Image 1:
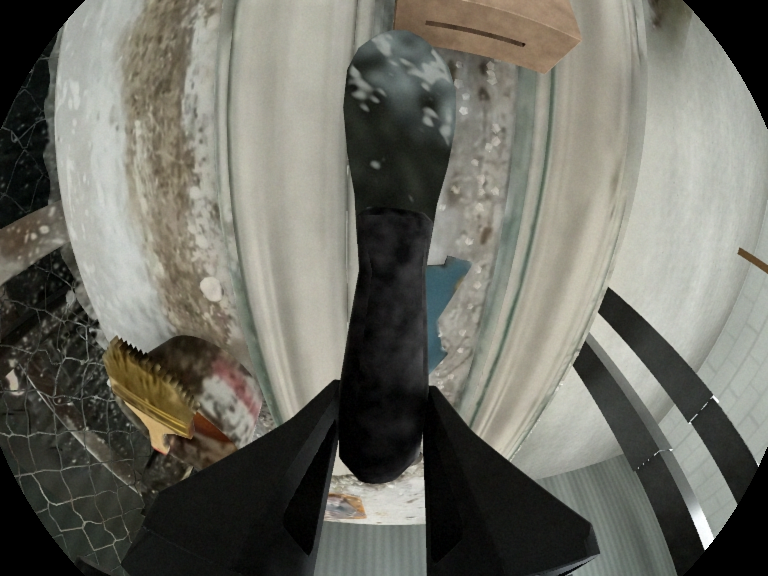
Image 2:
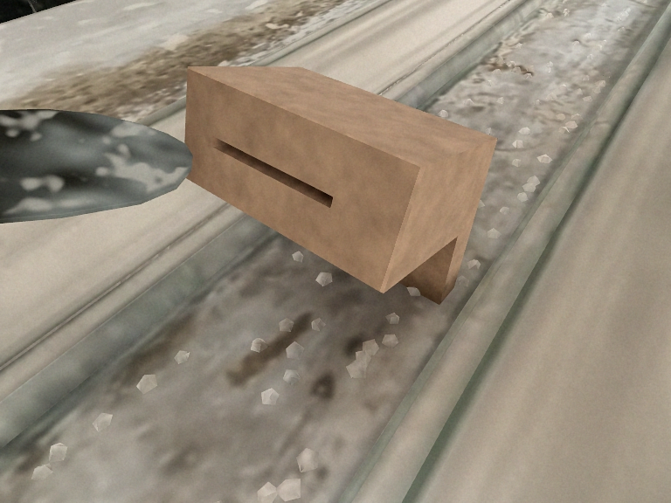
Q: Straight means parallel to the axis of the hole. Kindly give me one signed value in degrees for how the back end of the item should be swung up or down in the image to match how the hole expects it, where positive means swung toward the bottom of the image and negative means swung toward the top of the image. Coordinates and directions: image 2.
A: +3.1°
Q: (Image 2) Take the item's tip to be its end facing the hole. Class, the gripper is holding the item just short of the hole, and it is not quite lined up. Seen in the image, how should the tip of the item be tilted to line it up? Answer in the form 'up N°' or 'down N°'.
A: up 3.1°
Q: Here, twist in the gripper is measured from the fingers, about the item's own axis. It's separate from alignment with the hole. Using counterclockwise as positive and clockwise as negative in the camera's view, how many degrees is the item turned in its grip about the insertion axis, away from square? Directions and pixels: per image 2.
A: -15.2°
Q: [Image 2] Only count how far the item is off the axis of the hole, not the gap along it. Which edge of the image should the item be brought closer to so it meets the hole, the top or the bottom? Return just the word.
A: bottom
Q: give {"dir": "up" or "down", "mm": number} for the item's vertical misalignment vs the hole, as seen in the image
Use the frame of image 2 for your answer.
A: {"dir": "up", "mm": 10.7}
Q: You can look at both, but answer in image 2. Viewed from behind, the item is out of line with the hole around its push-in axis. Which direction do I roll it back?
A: Counterclockwise
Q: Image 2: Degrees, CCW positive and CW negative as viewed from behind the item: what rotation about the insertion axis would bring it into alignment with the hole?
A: 11.2°
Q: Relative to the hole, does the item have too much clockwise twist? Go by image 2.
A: Yes.
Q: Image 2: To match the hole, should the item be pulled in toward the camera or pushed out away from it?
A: Pulled in
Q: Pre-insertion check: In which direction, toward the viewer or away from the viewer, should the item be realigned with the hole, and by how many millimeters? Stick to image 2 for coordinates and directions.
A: Toward the viewer, 27.5 mm
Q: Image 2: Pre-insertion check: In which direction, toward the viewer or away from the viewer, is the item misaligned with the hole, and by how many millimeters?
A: Away from the viewer, 27.5 mm
